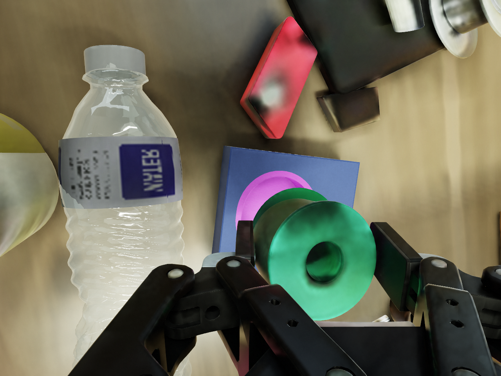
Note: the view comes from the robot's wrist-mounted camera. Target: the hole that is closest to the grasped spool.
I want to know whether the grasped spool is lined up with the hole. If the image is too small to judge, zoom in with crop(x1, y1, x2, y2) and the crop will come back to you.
crop(170, 130, 370, 330)
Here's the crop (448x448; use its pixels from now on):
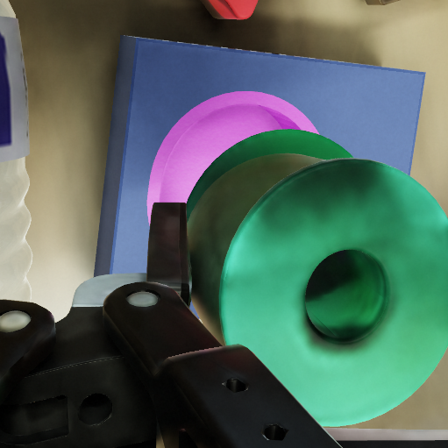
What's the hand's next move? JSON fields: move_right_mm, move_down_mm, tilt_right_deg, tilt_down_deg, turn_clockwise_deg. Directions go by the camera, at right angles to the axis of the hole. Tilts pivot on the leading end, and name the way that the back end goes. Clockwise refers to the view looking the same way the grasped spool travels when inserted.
{"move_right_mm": 8.2, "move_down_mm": 1.5, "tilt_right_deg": 0, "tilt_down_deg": 0, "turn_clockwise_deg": 0}
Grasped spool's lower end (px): (281, 238)
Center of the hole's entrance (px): (241, 191)
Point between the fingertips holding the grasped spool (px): (313, 238)
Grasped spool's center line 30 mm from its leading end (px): (335, 281)
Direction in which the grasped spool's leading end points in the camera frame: [-0.23, -0.14, 0.96]
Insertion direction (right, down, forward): [-0.22, -0.14, 0.97]
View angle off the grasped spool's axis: 25°
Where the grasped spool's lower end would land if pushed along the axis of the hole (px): (214, 187)
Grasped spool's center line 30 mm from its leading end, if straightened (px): (335, 280)
